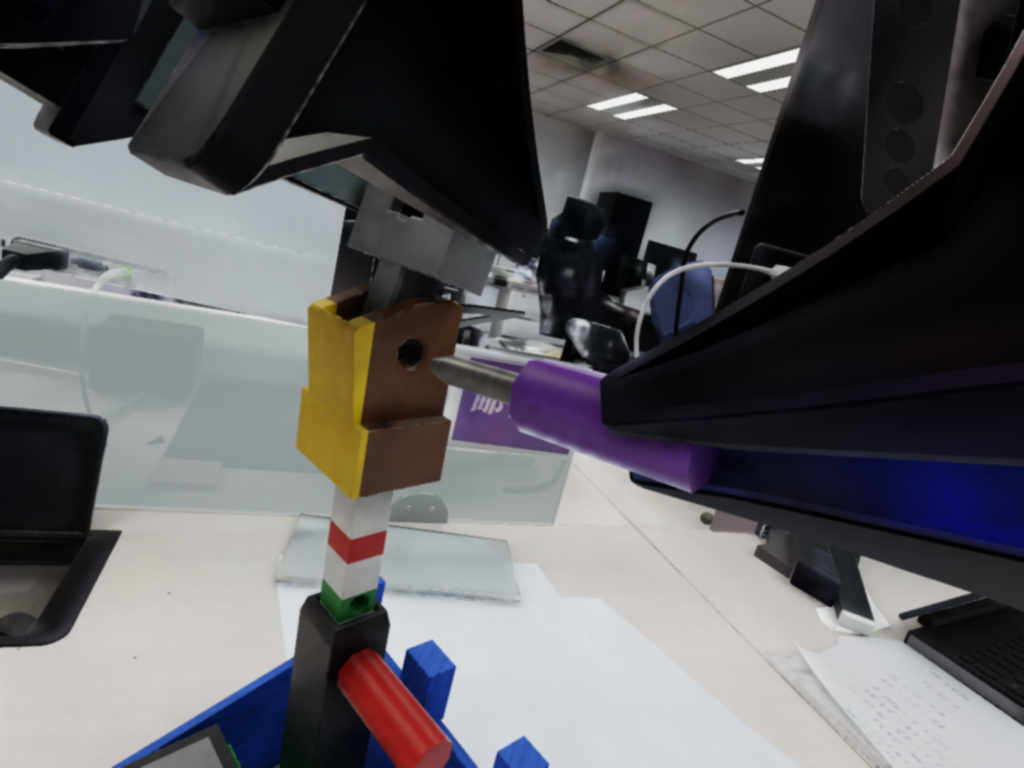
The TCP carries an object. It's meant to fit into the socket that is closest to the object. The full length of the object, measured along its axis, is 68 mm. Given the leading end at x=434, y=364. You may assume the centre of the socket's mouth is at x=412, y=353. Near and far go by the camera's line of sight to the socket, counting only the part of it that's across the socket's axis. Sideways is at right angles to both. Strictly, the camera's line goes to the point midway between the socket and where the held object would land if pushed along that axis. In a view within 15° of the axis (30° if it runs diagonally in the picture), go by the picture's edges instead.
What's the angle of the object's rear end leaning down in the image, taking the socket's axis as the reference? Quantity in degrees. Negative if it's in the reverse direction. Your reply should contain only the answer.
-7.9

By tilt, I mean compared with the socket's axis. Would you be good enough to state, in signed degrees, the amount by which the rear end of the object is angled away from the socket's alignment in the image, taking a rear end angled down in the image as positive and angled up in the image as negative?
-7.9°

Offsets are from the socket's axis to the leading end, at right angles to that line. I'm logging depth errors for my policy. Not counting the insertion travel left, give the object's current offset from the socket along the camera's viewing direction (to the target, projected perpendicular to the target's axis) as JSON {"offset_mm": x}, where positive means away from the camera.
{"offset_mm": -1}

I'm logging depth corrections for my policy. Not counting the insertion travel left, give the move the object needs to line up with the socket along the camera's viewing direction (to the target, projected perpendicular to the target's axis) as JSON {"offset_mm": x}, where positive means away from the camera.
{"offset_mm": 1}

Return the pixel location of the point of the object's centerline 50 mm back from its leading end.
x=616, y=420

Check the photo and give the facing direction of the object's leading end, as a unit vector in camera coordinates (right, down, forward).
[-0.76, -0.23, 0.60]

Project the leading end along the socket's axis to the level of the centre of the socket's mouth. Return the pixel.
x=410, y=352
